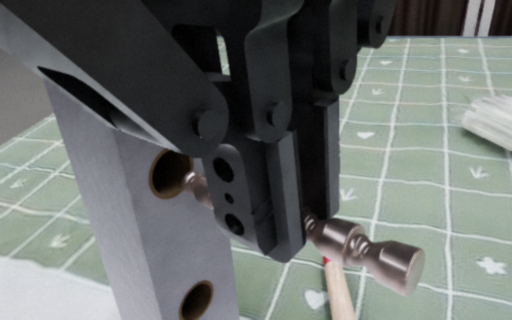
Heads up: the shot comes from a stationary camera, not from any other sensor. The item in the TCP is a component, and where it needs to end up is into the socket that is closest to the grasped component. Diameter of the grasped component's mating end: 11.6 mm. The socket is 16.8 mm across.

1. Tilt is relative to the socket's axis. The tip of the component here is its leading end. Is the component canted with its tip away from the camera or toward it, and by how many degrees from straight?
Tip away from the camera, 3°
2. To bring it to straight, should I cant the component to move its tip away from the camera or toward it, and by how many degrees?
Tip toward the camera, 3°
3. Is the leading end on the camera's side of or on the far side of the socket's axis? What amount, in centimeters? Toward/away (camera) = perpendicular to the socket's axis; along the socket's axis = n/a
far side, 0.42 cm
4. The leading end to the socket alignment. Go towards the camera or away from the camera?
towards
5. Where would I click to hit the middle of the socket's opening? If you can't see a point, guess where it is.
(172, 172)
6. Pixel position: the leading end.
(189, 181)
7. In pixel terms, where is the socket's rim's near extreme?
(155, 164)
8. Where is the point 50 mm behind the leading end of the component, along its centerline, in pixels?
(309, 229)
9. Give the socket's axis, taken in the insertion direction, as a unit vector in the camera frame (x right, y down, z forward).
[-0.77, -0.27, 0.58]
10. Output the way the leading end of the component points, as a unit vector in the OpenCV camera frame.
[-0.75, -0.23, 0.62]
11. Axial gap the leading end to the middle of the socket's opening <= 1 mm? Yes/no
no
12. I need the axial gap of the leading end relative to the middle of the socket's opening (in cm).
0.55 cm
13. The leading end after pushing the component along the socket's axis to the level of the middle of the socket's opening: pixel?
(179, 176)
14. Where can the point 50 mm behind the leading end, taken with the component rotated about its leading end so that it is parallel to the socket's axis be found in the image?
(311, 236)
